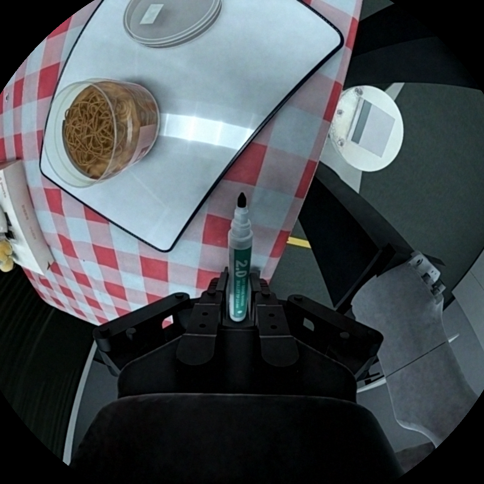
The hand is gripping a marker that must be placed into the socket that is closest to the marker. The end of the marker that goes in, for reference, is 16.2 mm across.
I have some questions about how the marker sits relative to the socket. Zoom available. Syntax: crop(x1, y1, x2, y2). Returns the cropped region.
crop(200, 270, 300, 370)
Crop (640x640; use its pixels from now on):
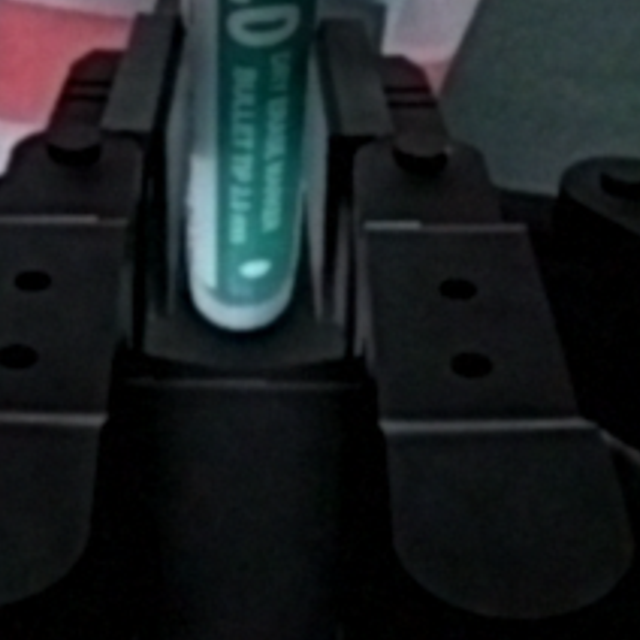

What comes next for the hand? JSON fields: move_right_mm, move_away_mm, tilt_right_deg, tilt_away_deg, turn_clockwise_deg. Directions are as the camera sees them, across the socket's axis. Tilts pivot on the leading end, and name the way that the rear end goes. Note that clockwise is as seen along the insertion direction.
{"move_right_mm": -1.7, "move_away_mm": 4.7, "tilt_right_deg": 0, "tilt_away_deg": 0, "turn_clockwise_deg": 0}
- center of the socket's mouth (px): (231, 273)
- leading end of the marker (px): (241, 290)
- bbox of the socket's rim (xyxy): [177, 230, 284, 318]
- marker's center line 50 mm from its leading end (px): (248, 84)
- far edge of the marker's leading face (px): (242, 250)
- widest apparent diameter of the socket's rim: 107 px
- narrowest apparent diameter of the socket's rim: 88 px
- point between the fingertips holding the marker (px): (248, 109)
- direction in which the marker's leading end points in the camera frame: [-0.03, 0.80, 0.60]
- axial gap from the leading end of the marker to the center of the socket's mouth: 2.4 mm
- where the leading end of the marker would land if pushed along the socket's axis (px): (240, 298)
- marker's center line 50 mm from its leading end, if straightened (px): (249, 86)
